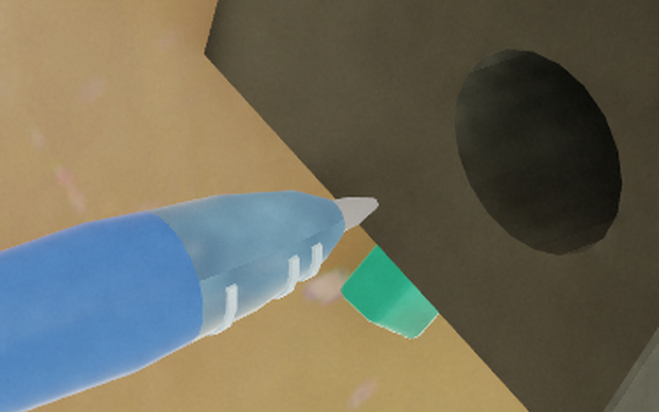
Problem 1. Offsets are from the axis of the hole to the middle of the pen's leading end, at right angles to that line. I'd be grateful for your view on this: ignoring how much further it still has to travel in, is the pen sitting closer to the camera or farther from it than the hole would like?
farther
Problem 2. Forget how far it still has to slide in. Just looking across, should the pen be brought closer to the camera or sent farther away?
closer
